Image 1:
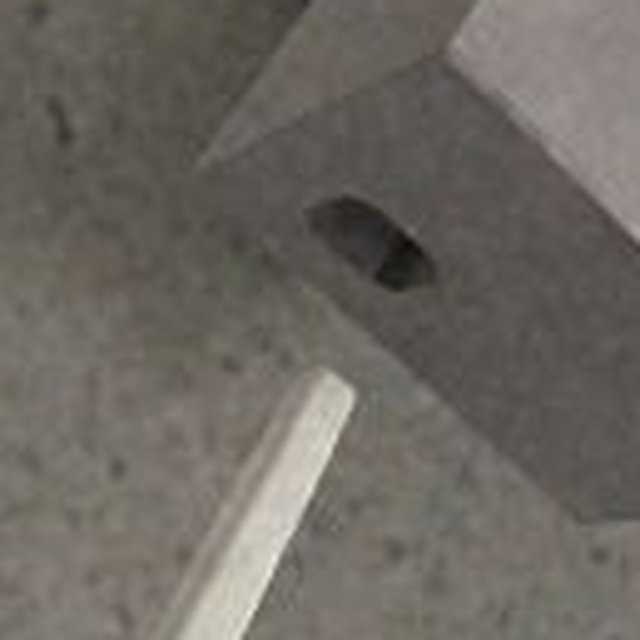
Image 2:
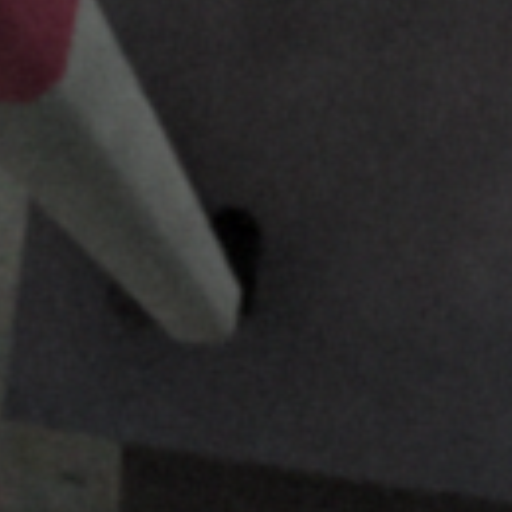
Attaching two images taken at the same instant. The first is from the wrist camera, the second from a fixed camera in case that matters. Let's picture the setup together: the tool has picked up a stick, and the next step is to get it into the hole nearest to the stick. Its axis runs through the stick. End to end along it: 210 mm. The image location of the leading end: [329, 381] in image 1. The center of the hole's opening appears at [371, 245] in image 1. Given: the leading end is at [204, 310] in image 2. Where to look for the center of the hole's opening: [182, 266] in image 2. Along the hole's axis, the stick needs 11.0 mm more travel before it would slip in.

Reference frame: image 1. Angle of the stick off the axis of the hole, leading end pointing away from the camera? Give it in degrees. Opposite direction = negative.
15.6
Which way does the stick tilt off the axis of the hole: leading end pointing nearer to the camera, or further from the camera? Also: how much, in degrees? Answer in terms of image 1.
Further, 15.6°
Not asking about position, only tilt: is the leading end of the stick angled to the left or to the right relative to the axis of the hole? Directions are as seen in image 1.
Left
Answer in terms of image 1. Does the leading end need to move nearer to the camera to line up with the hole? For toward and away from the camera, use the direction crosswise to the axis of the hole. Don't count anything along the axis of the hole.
Yes
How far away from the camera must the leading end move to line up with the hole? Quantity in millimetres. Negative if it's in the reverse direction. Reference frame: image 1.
-3.5
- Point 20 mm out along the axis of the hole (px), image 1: [248, 432]
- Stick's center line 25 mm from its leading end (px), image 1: [209, 611]
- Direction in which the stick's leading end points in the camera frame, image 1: [0.45, -0.75, 0.48]
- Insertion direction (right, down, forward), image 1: [0.55, -0.80, 0.23]
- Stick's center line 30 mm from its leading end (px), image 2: [78, 136]
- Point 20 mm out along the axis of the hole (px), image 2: [109, 269]
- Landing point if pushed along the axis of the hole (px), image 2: [233, 303]
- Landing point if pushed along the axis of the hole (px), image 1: [394, 281]
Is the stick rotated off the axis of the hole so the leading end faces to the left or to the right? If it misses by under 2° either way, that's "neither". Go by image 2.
neither
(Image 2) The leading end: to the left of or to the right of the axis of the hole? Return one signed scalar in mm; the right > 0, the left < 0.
3.9
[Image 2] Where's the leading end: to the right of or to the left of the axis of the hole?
Right
